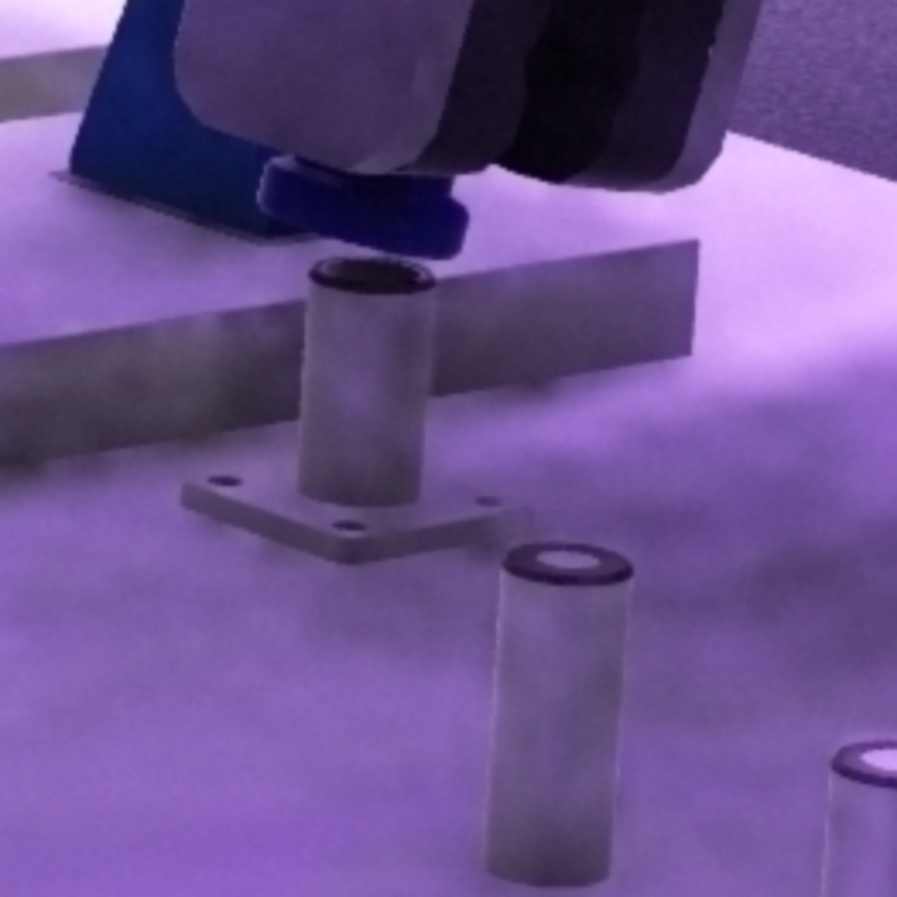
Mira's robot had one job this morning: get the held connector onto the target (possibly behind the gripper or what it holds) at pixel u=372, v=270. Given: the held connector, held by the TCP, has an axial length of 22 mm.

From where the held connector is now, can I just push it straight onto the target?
No. Swing the held connector's upper end 10° to the left and 7° toward the viewer, pivoting on its leading end. Move the held connector 1.2 mm to the right and 1.7 mm away from the viewer. Then push it straight on.
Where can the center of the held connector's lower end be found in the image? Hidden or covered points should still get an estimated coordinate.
(357, 233)
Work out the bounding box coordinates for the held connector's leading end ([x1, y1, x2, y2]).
[255, 204, 458, 262]
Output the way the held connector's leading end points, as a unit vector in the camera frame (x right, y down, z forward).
[-0.24, 0.96, 0.10]
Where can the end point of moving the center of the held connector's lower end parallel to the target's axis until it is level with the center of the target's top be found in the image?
(354, 275)
